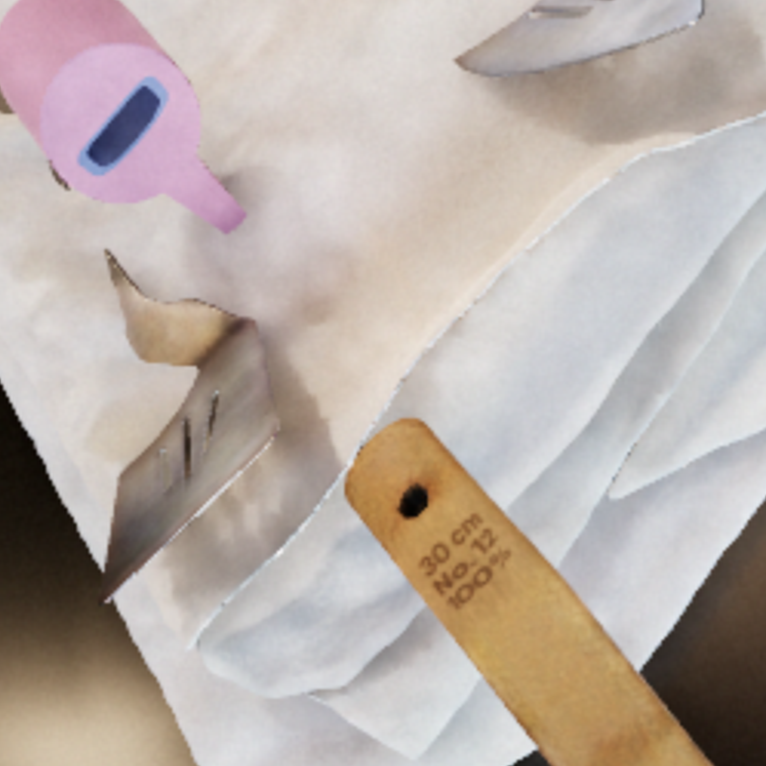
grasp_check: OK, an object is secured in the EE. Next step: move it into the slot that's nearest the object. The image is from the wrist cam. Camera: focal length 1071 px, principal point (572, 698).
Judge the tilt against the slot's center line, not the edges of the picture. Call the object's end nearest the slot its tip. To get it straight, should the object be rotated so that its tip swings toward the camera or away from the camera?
Toward the camera
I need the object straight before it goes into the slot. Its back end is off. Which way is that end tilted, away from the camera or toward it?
Toward the camera.
